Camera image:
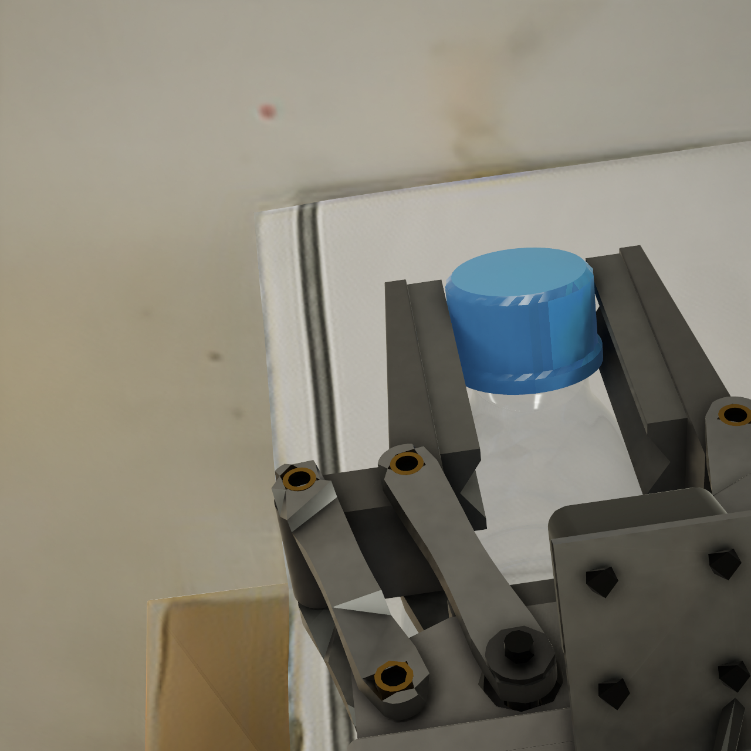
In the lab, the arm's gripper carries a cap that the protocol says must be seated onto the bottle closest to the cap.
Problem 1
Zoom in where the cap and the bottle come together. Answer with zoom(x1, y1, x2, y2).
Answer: zoom(370, 260, 680, 570)
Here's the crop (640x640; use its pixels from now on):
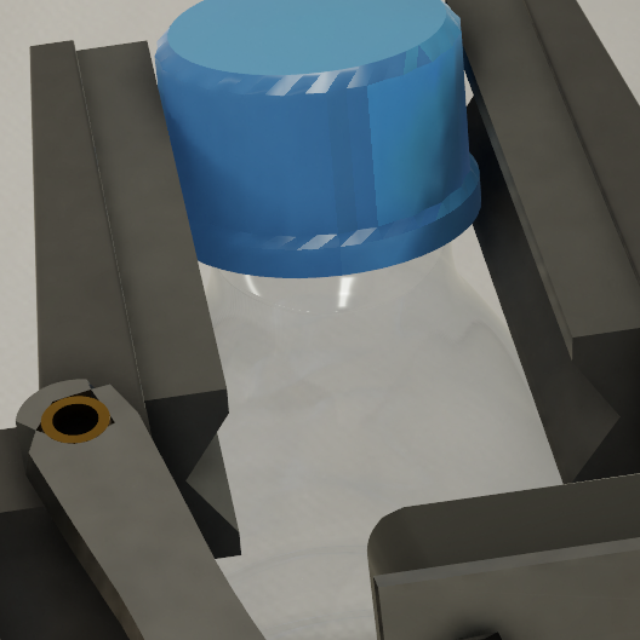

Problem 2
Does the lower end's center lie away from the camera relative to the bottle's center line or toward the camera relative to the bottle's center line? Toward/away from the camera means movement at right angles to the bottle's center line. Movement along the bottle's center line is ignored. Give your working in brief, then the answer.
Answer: Lower end at x=322, y=210, bottle at x=326, y=219
Gap along the axis ≈ 6.7 mm
Pushed straight on, it lands at x=325, y=253
Its miss has a component of 34.0 px toward the camera
Scale that way ≈ 6.86 px/mm
Offset = 34.0 / 6.86 = 5.0 mm
So: toward

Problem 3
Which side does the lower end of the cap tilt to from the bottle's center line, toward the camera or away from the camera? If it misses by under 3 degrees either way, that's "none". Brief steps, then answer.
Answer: Lower end at x=322, y=210
20 mm back along its center line: x=306, y=30
If it were straight, that would be at x=310, y=71
The difference has a component of 51.0 px away from the camera
At about 6.84 px/mm, that's 51.0 / 6.84 = 7.5 mm
Its tail end leans asin(7.5 / 20) = 22° that way, so its lower end points toward the camera
So: toward

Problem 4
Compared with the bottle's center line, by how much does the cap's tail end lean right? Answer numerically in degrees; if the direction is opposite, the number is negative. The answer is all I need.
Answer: 0

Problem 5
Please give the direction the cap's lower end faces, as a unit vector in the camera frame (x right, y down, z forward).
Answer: [0.12, 0.90, 0.41]
